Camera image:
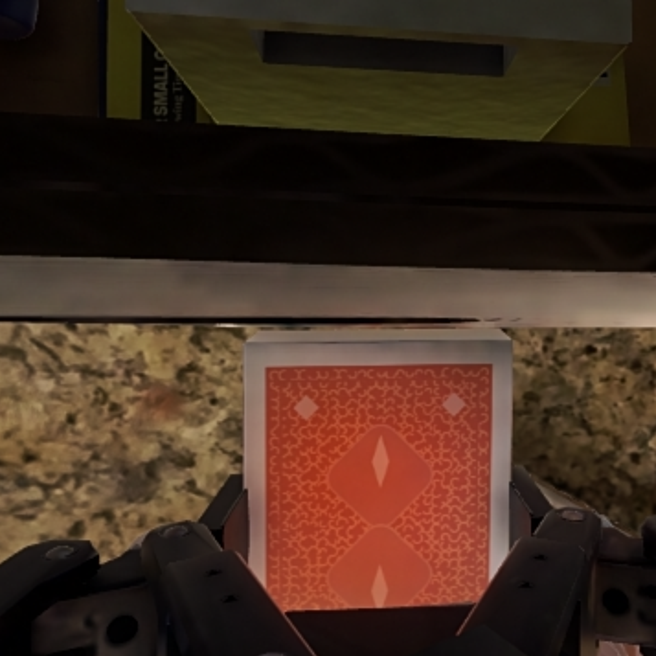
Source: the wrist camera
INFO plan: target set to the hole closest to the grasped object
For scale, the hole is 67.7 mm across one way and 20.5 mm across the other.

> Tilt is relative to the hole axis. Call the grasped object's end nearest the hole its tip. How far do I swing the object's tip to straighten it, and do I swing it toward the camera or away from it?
8°, away from the camera
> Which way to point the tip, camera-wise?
Away from the camera.
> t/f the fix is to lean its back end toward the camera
true
